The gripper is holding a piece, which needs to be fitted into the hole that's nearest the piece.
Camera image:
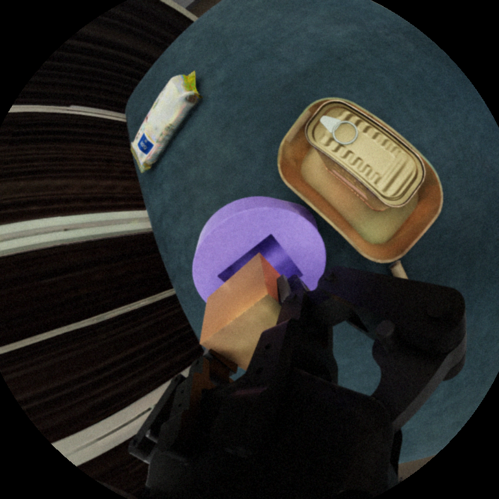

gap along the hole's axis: 22.8 mm

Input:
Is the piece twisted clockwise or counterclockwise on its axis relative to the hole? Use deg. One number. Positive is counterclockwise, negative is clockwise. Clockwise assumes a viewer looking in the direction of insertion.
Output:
2.6

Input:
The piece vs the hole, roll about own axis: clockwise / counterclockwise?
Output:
counterclockwise
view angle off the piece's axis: 34.6°

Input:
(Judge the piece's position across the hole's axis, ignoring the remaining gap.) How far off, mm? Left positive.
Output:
10.5 mm

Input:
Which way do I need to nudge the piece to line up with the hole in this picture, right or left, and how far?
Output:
Right, 10.5 mm

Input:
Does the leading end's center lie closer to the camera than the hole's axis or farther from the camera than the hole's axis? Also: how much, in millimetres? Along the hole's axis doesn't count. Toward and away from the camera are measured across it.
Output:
farther, 0.5 mm
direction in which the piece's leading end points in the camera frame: [-0.08, -0.34, 0.94]

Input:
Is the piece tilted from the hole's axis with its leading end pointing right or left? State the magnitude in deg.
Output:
0.0°
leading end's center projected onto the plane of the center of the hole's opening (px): (250, 278)
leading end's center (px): (254, 296)

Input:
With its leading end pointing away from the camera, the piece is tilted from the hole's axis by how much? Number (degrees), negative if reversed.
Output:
9.2

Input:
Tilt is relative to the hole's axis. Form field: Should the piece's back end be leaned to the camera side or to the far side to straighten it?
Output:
The back end should be leaned 9.2° to the far side.
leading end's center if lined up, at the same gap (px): (267, 292)
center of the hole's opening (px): (262, 275)

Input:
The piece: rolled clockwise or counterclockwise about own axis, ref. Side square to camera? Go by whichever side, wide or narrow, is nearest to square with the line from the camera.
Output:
counterclockwise
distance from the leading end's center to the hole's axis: 10.6 mm
